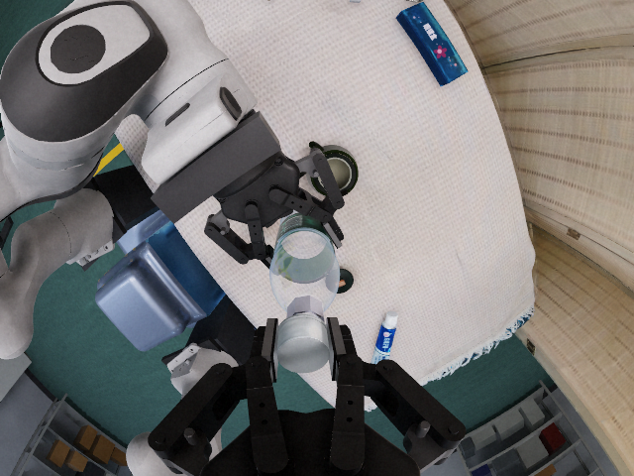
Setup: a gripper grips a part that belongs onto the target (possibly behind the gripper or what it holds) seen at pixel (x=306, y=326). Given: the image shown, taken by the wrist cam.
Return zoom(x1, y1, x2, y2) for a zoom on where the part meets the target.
zoom(260, 290, 360, 390)
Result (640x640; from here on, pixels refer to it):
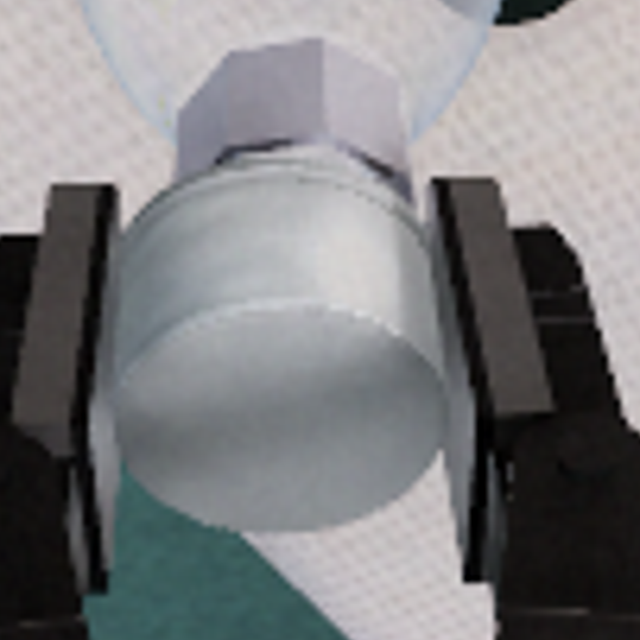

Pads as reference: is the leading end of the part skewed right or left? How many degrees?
0 deg

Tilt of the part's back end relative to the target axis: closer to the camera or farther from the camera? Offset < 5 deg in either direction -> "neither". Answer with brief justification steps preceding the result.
If it were straight, the part would be seen about 41° from end-on
It's seen about 41° from end-on
Its back end leans 41 - 41 = 0°
So: neither
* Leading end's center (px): (275, 283)
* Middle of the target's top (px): (298, 232)
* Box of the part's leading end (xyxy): [109, 154, 439, 398]
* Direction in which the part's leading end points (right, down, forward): [-0.06, -0.37, 0.93]
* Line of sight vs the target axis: 39 deg
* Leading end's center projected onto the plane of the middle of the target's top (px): (274, 244)
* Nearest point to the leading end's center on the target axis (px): (300, 272)
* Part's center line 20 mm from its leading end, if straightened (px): (278, 419)
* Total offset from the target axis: 3.0 mm
